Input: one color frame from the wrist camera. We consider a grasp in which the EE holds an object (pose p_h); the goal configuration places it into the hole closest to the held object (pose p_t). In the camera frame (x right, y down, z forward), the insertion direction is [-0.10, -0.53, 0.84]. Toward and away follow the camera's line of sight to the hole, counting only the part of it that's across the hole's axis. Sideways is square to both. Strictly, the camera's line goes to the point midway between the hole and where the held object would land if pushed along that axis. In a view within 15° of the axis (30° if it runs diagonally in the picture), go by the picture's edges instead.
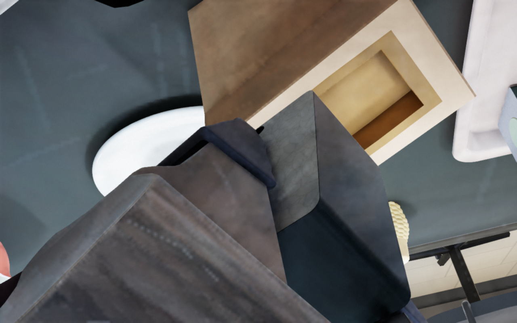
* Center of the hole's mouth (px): [346, 120]
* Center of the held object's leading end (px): [272, 177]
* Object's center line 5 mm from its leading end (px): [271, 191]
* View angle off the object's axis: 33.1 degrees
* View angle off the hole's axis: 31.9 degrees
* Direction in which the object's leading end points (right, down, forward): [0.06, -0.52, 0.85]
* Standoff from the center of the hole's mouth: 40 mm
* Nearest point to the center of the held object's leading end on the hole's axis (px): [391, 207]
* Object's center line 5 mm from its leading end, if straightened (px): [275, 191]
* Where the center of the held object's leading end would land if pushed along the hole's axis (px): [253, 93]

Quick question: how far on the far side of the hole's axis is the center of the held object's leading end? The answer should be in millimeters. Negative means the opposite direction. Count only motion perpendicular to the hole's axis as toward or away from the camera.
-18

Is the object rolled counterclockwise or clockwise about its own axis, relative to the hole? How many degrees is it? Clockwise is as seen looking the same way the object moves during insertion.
Counterclockwise, 0.8 degrees

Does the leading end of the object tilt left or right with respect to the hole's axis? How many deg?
Right, 8.4 degrees

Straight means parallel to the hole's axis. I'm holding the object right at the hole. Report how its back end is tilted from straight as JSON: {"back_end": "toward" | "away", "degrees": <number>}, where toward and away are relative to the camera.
{"back_end": "toward", "degrees": 4.5}
